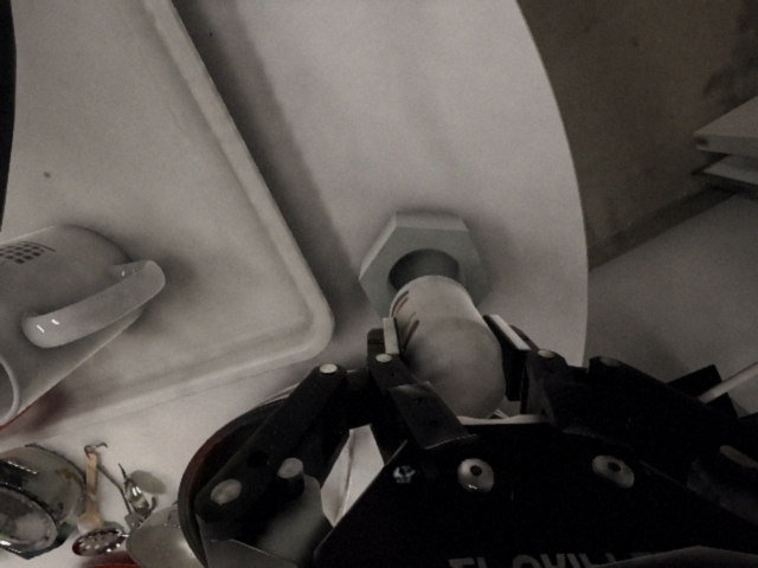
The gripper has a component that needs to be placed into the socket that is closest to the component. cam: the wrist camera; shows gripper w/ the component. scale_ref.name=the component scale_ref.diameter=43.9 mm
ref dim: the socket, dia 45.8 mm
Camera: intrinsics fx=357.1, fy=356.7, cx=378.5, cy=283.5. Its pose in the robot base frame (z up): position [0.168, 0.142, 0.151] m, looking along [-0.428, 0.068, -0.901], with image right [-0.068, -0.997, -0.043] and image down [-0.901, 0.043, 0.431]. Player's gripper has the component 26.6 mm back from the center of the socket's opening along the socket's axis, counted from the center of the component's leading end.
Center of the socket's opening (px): [425, 285]
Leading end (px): [431, 314]
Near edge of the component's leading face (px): [423, 275]
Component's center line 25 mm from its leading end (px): [440, 335]
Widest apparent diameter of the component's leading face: 84 px
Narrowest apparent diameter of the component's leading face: 76 px
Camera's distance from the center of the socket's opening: 21.1 cm
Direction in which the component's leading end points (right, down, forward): [-0.03, -0.30, 0.95]
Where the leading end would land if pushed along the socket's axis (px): [427, 291]
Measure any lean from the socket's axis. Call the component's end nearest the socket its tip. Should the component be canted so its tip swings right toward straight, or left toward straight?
Right
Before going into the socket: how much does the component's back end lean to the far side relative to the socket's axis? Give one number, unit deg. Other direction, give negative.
-7
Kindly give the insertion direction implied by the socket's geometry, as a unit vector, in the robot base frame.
[0.00, 0.00, -1.00]
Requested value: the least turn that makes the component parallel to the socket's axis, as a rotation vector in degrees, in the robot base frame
[-5, -8, 0]
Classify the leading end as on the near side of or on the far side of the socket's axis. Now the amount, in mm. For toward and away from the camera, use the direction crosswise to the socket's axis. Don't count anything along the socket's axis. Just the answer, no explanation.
4.3 mm to the far side
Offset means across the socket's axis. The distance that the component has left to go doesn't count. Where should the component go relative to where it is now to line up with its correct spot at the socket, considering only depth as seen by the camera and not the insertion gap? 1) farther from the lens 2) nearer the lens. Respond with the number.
2
